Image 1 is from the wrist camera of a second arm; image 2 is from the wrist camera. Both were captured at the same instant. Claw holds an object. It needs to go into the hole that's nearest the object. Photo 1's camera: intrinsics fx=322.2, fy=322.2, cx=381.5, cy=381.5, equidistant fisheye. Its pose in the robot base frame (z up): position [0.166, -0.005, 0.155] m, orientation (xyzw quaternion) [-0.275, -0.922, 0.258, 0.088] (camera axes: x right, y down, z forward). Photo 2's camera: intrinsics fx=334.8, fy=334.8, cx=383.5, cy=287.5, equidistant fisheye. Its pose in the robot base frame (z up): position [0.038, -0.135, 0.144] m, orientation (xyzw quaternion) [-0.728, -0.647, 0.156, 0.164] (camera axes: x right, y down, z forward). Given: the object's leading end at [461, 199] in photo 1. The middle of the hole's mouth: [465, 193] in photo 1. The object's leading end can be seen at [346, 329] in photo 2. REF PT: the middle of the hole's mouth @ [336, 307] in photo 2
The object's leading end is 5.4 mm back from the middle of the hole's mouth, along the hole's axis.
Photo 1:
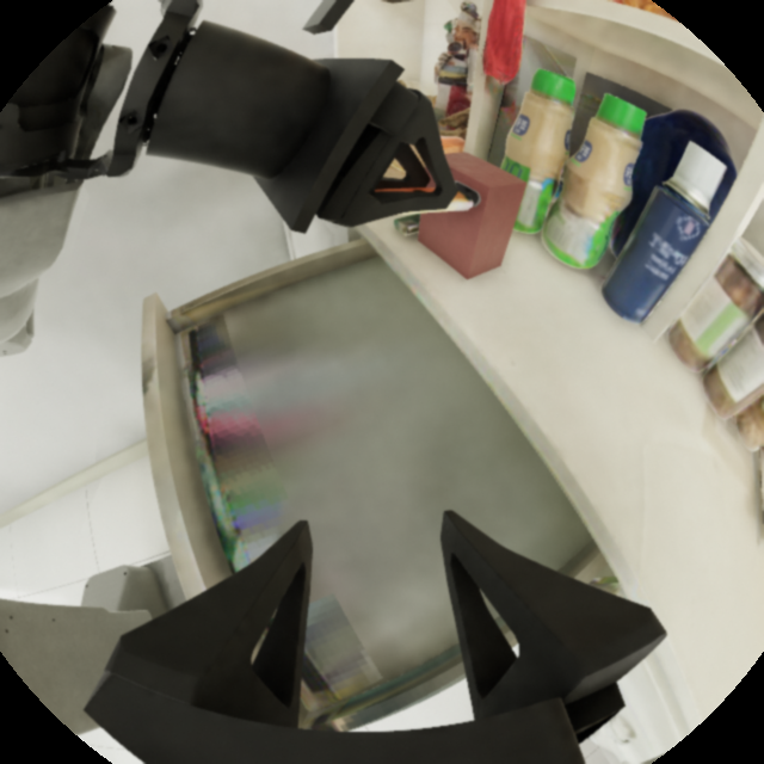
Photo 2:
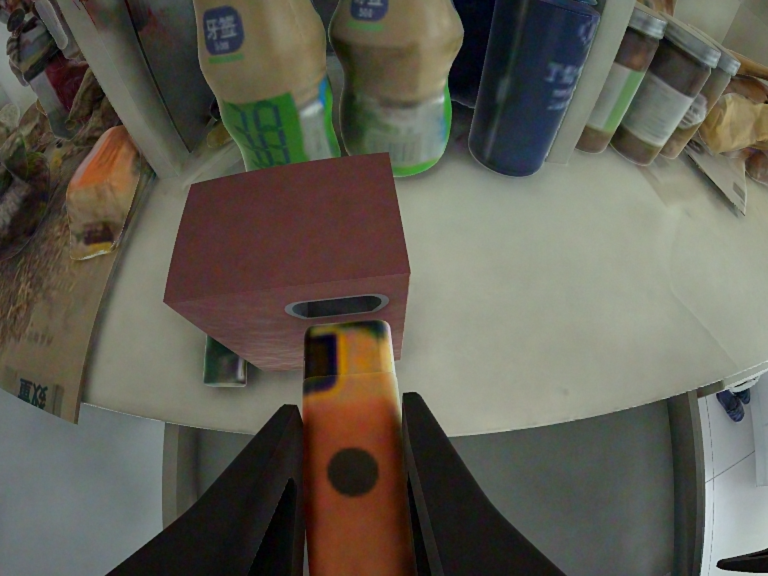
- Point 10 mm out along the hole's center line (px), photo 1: [455, 195]
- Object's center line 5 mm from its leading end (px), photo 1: [456, 199]
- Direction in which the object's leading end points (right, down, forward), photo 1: [0.83, -0.36, 0.43]
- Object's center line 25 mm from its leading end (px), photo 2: [351, 424]
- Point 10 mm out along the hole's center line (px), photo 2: [339, 344]
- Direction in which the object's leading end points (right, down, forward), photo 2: [-0.09, -0.81, 0.58]
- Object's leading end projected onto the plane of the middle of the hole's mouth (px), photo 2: [345, 310]
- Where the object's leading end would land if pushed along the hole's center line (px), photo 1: [467, 198]

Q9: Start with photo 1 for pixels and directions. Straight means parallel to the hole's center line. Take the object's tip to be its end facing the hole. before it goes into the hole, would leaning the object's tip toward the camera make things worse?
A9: no

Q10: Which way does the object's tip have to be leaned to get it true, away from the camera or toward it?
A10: Toward

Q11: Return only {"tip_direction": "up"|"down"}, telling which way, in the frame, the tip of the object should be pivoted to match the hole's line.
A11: {"tip_direction": "up"}
